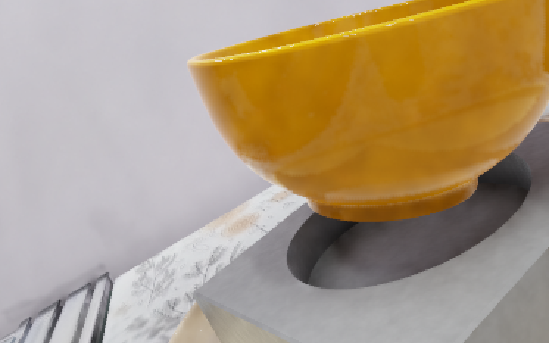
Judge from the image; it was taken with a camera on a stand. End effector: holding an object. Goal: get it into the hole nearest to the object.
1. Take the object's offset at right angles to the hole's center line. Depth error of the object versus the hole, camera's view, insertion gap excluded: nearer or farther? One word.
nearer

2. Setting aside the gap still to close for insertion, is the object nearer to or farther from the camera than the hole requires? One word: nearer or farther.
nearer

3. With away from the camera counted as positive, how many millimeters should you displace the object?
5.0 mm

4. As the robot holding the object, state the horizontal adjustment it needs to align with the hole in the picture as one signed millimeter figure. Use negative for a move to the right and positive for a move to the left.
+1.0 mm

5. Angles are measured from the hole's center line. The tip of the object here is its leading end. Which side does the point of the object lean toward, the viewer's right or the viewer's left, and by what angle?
The viewer's left, 17°

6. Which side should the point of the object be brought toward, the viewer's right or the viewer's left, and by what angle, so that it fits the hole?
The viewer's right, 17°
